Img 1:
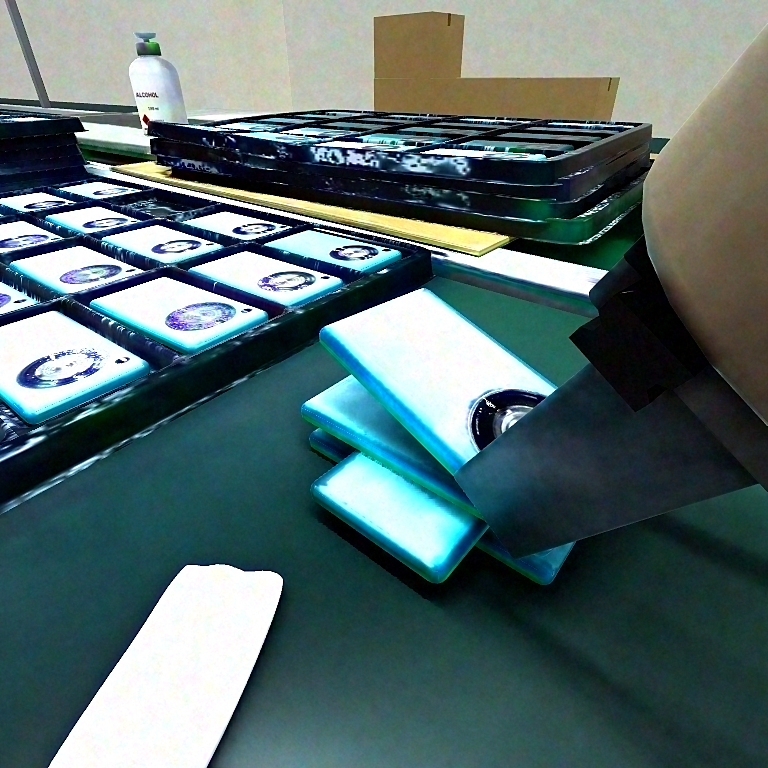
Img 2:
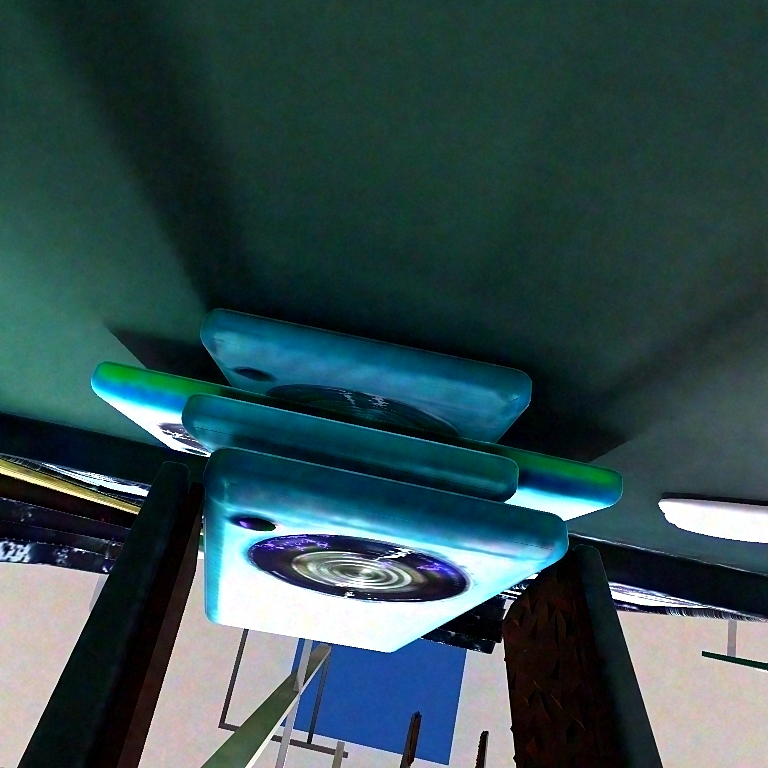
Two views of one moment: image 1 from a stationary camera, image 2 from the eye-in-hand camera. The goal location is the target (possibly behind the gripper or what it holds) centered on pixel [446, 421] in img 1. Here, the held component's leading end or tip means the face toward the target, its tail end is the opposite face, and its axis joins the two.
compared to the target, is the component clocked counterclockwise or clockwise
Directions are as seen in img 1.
clockwise
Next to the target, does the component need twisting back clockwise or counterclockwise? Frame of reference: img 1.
counterclockwise
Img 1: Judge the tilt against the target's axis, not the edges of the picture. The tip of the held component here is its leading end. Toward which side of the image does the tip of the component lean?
Left
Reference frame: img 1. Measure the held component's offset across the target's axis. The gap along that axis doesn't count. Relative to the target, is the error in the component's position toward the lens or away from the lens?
Toward the lens
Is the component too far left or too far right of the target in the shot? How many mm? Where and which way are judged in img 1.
Right, 6.4 mm
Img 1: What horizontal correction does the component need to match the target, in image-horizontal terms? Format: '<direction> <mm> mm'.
left 6.4 mm
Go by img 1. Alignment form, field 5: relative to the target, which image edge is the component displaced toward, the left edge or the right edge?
Right edge
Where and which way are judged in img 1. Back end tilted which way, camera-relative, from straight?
Toward the camera.
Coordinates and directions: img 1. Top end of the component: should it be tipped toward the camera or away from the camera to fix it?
away
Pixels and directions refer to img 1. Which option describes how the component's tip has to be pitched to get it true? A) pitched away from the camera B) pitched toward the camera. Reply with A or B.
B
